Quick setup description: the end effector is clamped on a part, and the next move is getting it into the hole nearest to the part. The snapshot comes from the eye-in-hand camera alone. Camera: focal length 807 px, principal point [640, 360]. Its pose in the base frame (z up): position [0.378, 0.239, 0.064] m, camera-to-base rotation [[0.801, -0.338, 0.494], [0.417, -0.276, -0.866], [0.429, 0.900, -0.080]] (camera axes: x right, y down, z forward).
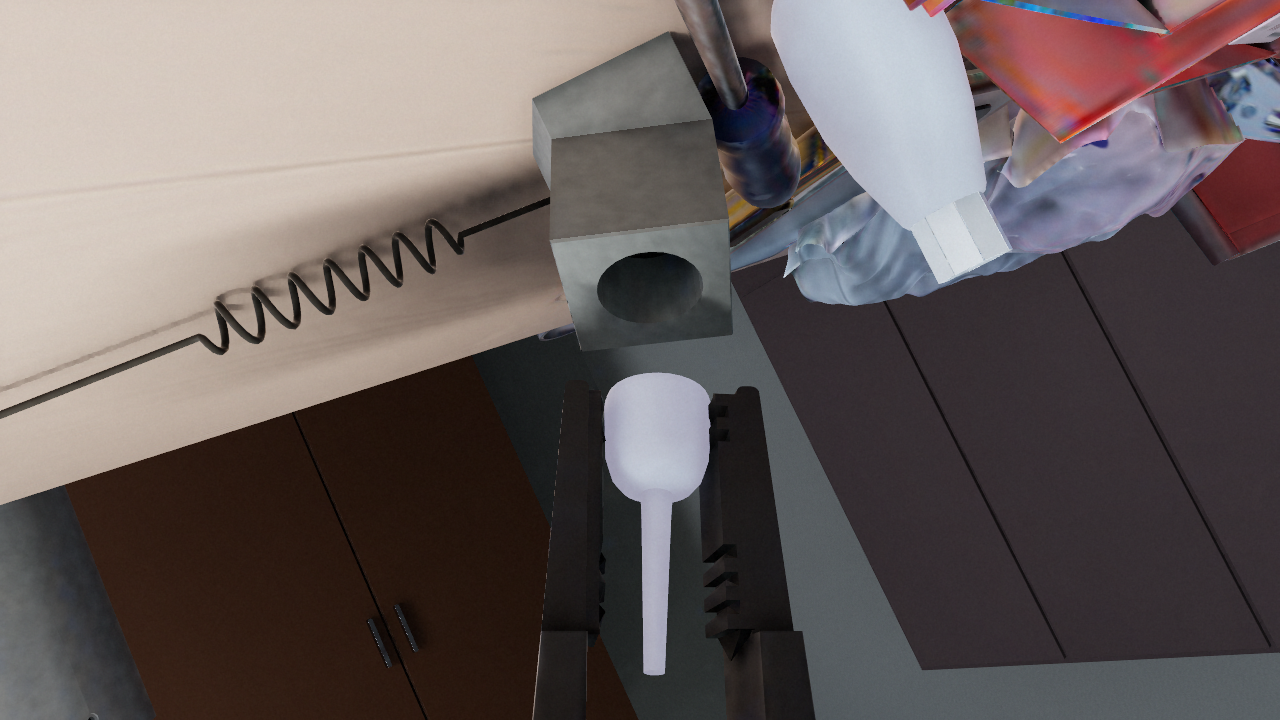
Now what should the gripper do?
Swing the part's tail end 4 deg right, pivoting on its leading end. Shift the part 0.82 cm closer to the camera. Then push it straight in.

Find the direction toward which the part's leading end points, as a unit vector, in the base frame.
[0.58, -0.25, -0.78]

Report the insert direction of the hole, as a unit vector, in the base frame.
[0.52, -0.32, -0.79]

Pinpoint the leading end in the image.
[657, 400]

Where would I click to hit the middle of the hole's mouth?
[650, 289]

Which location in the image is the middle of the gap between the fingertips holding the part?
[656, 404]

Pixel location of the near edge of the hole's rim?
[647, 252]

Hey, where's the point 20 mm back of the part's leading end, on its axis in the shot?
[656, 508]

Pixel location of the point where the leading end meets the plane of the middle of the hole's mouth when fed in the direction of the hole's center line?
[651, 318]
